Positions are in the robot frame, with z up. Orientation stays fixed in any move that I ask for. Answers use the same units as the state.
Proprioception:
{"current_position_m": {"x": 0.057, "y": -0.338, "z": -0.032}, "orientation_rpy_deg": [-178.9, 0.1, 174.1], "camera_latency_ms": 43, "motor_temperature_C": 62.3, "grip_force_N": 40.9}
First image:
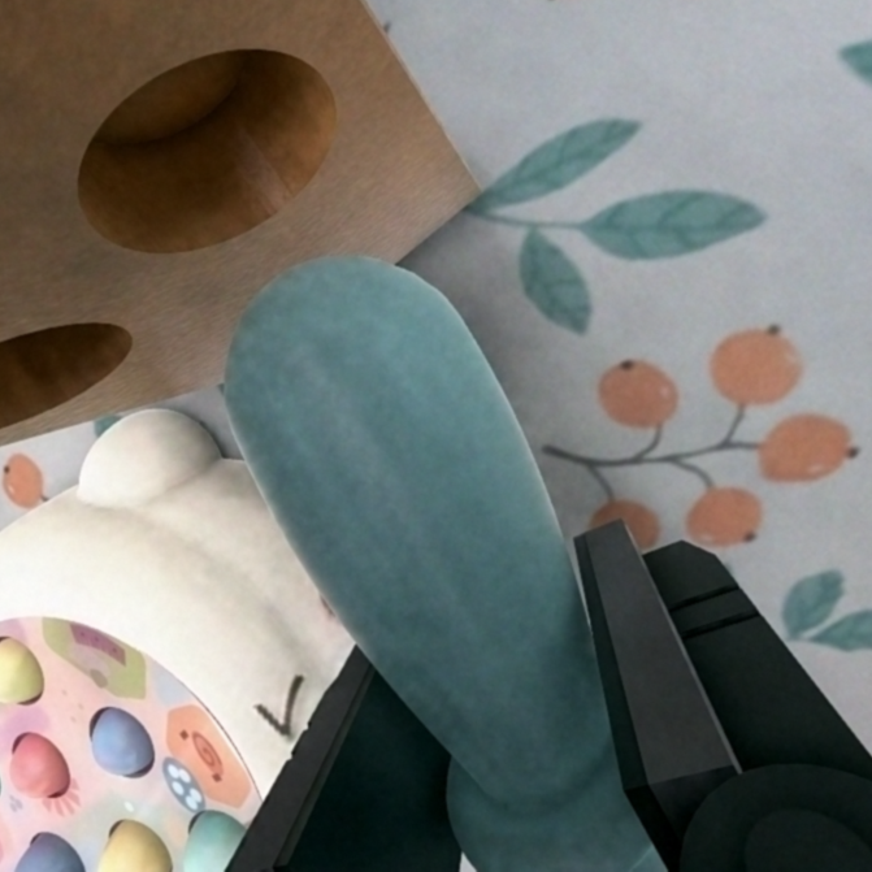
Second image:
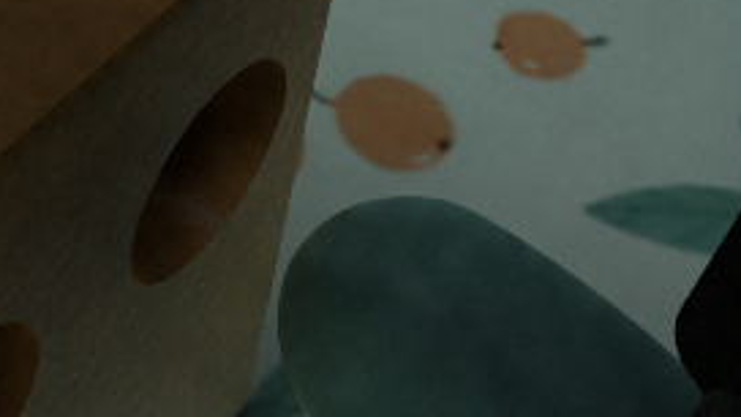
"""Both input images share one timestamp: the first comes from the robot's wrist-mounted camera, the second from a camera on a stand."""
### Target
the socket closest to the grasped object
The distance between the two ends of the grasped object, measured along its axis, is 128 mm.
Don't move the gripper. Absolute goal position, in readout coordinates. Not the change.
{"x": 0.057, "y": -0.338, "z": -0.032}
